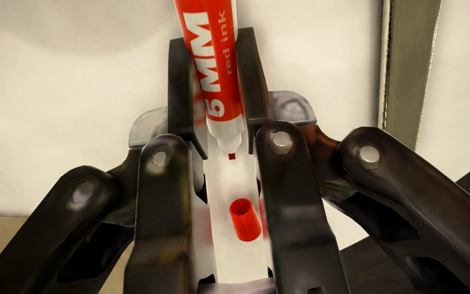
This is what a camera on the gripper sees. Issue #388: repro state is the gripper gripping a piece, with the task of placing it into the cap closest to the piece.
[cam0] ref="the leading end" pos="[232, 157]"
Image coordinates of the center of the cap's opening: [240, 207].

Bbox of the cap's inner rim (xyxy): [231, 199, 250, 215]
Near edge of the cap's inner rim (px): [242, 214]
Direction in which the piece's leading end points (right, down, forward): [0.10, 0.67, 0.73]
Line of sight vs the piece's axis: 40.3 degrees
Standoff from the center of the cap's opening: 40 mm
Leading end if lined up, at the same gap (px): [222, 157]
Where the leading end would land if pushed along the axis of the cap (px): [248, 207]
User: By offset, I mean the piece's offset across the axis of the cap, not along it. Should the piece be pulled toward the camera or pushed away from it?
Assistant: pushed
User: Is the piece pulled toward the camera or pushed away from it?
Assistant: pulled
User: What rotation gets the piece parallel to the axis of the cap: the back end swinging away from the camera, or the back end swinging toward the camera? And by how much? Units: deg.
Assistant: Away, 13.7 degrees
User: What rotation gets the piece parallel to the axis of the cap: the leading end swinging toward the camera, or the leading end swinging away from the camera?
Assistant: Toward
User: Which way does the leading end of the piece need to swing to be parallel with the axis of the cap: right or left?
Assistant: Right
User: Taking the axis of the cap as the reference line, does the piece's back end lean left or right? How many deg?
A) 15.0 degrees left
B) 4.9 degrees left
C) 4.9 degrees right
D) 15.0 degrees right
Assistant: C
